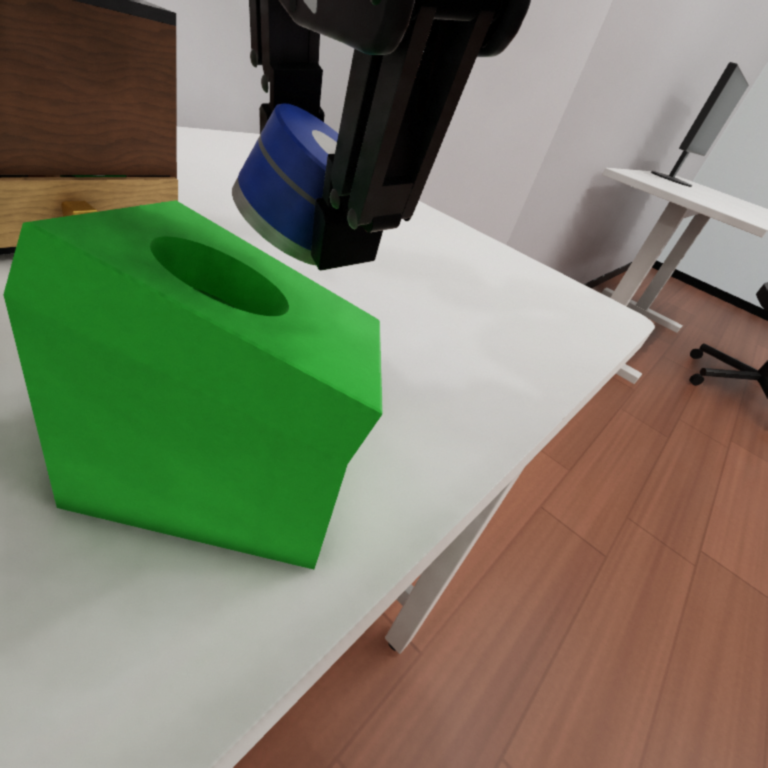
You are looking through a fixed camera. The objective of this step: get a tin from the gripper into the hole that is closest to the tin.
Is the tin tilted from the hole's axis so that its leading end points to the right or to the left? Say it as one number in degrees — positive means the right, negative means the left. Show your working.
Leading end at (287, 223)
20 mm back along its center line: (322, 170)
If it were straight, that would be at (317, 163)
The difference has a component of 6.9 px to the right
At about 3.56 px/mm, that's 6.9 / 3.56 = 1.9 mm
Its back end leans asin(1.9 / 20) = 5° that way, so its leading end points to the left
Answer: -5
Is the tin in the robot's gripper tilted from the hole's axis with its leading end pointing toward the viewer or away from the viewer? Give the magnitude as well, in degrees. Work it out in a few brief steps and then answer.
If it were straight, the tin would be seen about 80° from end-on
It's seen about 66° from end-on
Its back end leans 80 - 66 = 14° toward the viewer, so its leading end points away from the viewer
Answer: 14° away
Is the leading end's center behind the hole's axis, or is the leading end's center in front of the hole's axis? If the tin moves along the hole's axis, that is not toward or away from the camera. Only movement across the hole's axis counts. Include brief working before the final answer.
Leading end at (287, 223), hole at (224, 275)
Gap along the axis ≈ 22.3 mm
Pushed straight in, it lands at (257, 283)
Its miss has a component of 8.0 px away from the viewer
Scale that way ≈ 0.98 px/mm
Offset = 8.0 / 0.98 = 8.2 mm
Answer: Behind
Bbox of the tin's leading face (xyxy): [231, 180, 336, 266]
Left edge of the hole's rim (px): (153, 239)
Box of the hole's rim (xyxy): [150, 236, 288, 316]
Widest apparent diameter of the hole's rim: 154 px
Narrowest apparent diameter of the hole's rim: 46 px
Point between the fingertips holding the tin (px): (315, 204)
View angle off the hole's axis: 71°
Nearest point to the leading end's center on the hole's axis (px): (255, 210)
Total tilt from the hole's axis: 15°
